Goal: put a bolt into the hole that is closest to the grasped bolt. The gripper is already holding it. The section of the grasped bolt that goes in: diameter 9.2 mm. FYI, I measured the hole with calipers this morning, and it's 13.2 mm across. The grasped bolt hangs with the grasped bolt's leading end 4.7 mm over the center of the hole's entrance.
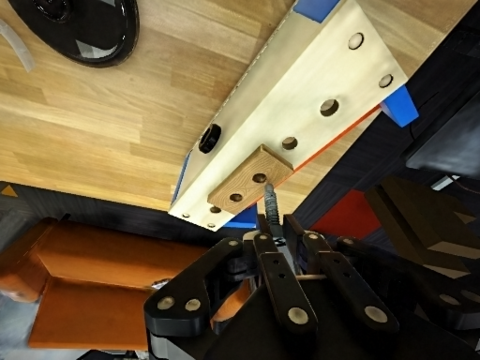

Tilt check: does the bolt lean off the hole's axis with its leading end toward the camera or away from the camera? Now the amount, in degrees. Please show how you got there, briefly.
If it were straight, the bolt would be seen about 47° from end-on
It's seen about 58° from end-on
Its back end leans 58 - 47 = 11° away from the camera, so its leading end points toward the camera
Answer: Toward, 11°

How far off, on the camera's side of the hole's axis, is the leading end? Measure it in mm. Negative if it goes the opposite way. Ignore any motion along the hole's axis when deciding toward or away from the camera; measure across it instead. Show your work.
Leading end at (268, 186), hole at (259, 178)
Gap along the axis ≈ 4.7 mm
Pushed straight in, it lands at (268, 182)
Its miss has a component of 5.0 px away from the camera
Scale that way ≈ 0.74 px/mm
Offset = 5.0 / 0.74 = 6.8 mm
Answer: -6.8

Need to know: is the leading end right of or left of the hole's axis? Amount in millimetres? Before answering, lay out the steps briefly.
Leading end at (268, 186), hole at (259, 178)
Gap along the axis ≈ 4.7 mm
Pushed straight in, it lands at (268, 182)
Its miss has a component of 8.2 px right
Scale that way ≈ 1.05 px/mm
Offset = 8.2 / 1.05 = 7.8 mm
Answer: Right, 7.8 mm

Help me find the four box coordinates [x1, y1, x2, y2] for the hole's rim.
[252, 173, 266, 183]

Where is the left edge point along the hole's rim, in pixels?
(252, 179)

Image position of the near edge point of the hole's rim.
(258, 173)

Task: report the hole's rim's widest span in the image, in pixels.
14 px

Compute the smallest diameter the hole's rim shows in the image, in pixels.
10 px

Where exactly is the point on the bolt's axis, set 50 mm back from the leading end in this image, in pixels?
(275, 238)

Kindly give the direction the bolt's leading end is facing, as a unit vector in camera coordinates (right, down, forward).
[-0.02, -0.82, 0.57]

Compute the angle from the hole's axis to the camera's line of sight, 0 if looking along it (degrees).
44°

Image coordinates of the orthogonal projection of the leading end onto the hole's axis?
(259, 182)
